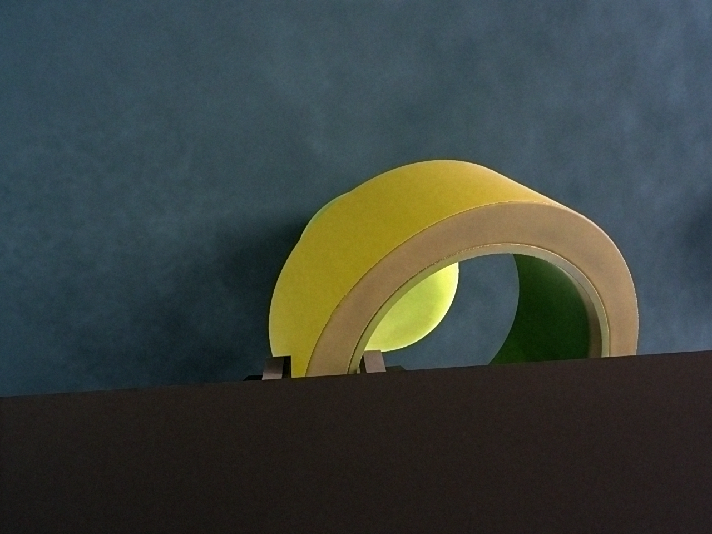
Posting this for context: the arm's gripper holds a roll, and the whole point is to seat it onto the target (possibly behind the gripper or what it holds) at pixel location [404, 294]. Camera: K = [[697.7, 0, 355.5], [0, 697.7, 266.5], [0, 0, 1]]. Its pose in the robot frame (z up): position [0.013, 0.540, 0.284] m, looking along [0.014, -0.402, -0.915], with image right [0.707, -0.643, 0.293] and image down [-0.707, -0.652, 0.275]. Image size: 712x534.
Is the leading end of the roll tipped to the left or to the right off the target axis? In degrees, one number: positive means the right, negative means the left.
+1
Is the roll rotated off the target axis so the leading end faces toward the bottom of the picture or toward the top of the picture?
Up
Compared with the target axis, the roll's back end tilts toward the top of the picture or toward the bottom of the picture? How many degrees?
4° down
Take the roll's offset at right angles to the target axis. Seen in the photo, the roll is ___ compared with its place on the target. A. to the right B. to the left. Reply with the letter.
A
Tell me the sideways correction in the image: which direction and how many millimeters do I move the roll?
Left, 1.4 mm
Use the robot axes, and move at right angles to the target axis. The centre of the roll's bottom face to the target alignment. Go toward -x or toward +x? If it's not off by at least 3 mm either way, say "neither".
neither
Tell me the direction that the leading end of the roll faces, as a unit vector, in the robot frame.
[0.06, 0.05, -1.00]
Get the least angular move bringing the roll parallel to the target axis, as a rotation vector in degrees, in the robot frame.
[-3, 4, 0]
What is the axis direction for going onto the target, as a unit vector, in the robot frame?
[0.00, 0.00, -1.00]
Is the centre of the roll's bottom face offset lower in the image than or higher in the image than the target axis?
Lower
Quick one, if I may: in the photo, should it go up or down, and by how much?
Up, 1.5 mm
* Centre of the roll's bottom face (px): (419, 308)
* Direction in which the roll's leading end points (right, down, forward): [-0.28, -0.35, 0.89]
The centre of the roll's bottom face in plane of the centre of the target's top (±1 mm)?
No
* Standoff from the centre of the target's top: 10.9 mm
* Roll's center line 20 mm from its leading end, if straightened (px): (443, 329)
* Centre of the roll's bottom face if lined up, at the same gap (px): (416, 304)
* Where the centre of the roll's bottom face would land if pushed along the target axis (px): (408, 298)
